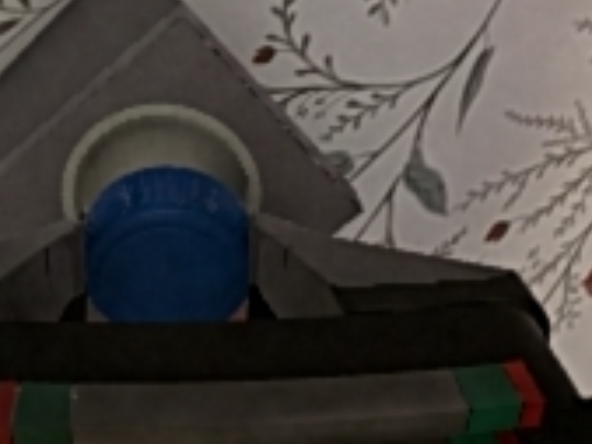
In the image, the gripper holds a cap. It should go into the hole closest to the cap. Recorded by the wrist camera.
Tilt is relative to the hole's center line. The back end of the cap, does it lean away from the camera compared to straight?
Yes
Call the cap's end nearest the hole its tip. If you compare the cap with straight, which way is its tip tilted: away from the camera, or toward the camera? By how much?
Toward the camera, 9 degrees
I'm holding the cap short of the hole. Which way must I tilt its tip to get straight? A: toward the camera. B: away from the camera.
B
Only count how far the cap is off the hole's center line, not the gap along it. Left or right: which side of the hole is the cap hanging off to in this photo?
right
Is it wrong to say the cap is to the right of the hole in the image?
No
